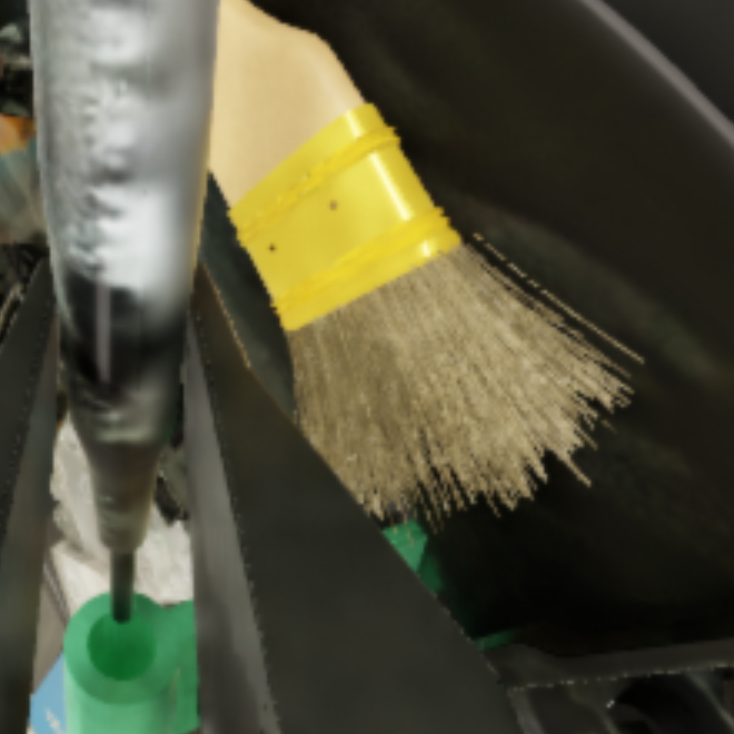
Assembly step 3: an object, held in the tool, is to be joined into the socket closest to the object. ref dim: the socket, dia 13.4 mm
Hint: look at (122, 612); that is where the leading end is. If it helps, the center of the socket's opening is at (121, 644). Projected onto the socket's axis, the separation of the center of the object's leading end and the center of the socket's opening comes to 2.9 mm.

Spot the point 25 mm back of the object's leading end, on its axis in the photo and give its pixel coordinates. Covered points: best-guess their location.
(122, 523)

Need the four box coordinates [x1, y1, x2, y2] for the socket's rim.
[87, 610, 156, 680]

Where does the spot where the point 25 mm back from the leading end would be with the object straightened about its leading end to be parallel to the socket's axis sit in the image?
(123, 528)

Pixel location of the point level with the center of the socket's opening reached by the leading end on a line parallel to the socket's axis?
(122, 621)

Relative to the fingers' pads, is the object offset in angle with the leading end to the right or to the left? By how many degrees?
right, 1°

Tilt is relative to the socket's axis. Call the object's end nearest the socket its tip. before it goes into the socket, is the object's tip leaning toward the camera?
yes

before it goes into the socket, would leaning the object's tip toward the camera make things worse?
yes

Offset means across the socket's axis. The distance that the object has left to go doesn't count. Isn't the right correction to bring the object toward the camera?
Yes

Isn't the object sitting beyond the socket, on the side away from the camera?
Yes
